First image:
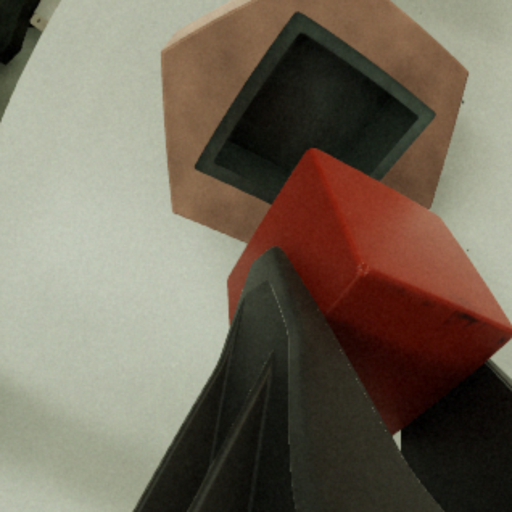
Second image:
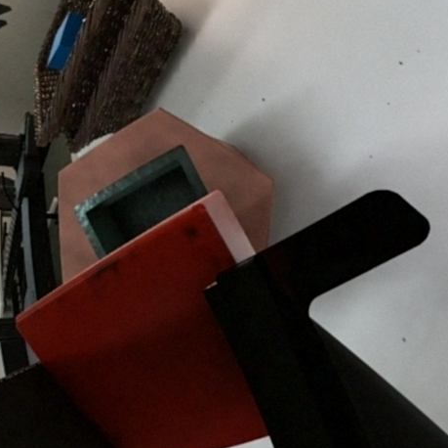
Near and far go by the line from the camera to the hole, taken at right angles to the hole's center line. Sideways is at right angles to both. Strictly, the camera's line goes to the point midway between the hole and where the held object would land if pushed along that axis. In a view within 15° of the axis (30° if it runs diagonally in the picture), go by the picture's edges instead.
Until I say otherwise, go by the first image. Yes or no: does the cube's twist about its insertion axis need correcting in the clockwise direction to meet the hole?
Yes
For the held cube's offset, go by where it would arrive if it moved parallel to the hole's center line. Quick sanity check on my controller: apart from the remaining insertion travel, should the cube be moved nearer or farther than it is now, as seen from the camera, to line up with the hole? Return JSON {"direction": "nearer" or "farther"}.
{"direction": "nearer"}
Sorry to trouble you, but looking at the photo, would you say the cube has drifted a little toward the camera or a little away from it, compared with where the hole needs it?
away
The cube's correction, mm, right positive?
9.5 mm
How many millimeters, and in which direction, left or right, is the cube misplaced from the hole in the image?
9.5 mm, left
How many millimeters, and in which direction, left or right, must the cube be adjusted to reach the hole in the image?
9.5 mm, right
